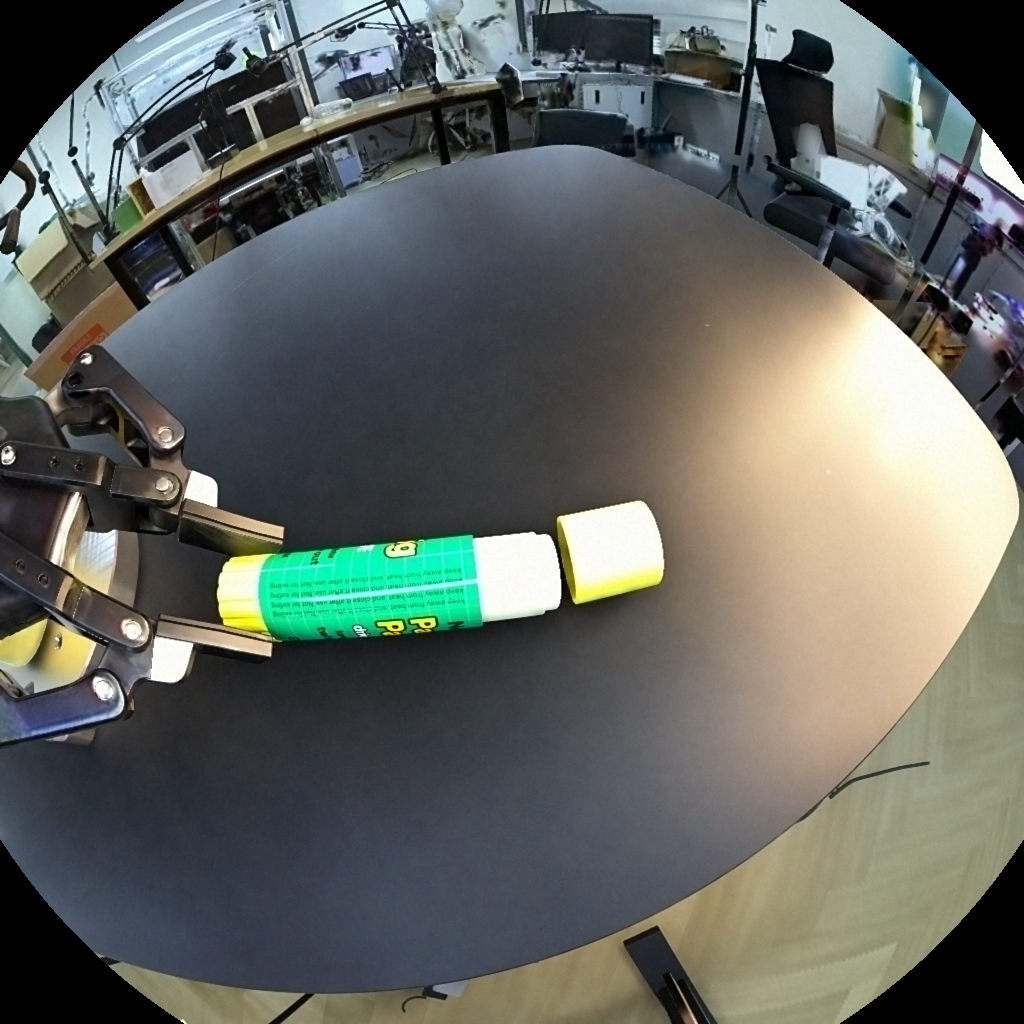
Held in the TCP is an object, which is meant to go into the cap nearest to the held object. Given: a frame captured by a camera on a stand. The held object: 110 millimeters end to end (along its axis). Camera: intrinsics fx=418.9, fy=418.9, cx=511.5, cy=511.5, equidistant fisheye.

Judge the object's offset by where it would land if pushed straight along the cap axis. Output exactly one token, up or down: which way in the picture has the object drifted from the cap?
down
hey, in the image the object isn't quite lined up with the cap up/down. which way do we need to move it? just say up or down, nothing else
up
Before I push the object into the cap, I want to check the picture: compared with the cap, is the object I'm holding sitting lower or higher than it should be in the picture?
lower
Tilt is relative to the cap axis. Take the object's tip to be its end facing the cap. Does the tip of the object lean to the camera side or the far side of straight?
It leans to the far side, by 7°.
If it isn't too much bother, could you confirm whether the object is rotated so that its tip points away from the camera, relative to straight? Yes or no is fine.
Yes
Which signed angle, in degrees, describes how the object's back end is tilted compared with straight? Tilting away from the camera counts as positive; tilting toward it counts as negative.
-7°
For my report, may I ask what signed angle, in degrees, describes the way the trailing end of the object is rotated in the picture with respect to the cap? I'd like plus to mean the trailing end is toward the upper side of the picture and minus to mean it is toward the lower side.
+4°
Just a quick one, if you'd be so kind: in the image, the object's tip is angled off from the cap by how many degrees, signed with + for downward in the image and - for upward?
+4°
